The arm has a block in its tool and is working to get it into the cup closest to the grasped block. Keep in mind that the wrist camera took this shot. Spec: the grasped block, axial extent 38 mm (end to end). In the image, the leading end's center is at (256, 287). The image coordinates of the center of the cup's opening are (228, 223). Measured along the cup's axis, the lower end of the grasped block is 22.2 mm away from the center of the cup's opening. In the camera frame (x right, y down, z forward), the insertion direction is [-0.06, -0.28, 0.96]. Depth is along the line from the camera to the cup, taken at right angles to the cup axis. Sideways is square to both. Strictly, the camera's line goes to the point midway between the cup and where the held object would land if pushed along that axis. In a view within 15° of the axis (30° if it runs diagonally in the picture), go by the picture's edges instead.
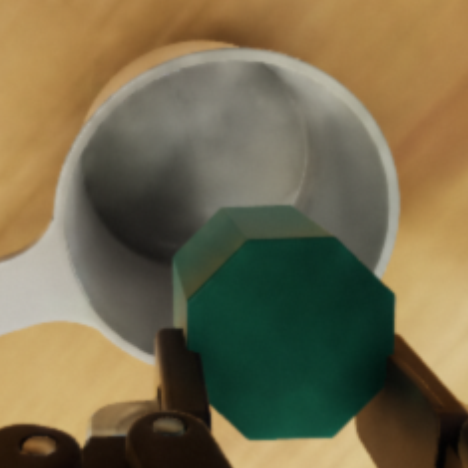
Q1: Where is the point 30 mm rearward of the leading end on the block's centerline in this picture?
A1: (282, 327)

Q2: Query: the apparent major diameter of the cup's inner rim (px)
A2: 327 px

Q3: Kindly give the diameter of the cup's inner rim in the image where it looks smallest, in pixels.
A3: 302 px

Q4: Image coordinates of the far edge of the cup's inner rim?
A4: (292, 352)

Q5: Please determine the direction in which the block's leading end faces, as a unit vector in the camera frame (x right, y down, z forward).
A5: [-0.02, -0.11, 0.99]

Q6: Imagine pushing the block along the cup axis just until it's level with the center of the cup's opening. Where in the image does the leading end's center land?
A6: (238, 250)

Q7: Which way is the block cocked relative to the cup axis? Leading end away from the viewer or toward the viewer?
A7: away

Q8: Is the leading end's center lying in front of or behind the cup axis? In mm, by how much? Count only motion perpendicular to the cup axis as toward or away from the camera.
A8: behind, 7.9 mm

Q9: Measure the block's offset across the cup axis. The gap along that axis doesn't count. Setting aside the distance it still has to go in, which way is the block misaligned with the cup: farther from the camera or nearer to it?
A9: Farther

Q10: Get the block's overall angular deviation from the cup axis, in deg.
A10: 10°
